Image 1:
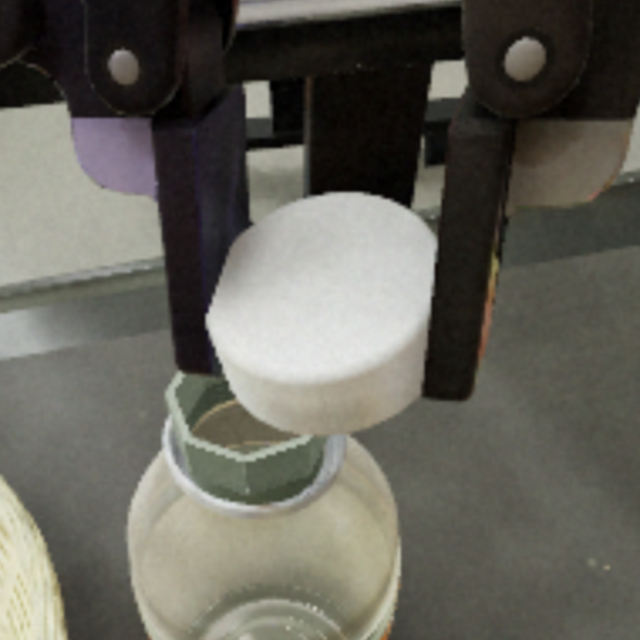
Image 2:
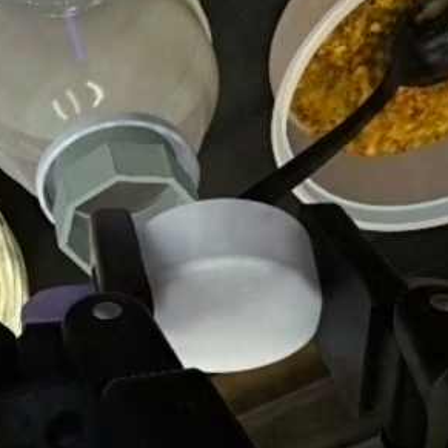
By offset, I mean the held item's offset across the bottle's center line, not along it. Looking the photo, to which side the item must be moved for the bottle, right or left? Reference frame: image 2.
Left
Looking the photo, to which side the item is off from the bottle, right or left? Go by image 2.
Right
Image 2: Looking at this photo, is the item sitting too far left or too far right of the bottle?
It's sitting too far right.
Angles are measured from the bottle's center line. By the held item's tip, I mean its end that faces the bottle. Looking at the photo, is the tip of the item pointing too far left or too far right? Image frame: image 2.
It's pointing too far right.
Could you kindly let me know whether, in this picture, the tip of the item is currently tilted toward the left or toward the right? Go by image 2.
The tip is tilted toward the right.
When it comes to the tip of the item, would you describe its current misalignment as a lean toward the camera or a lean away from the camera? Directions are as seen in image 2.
Toward
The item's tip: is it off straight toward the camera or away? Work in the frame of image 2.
Toward, by 3°.
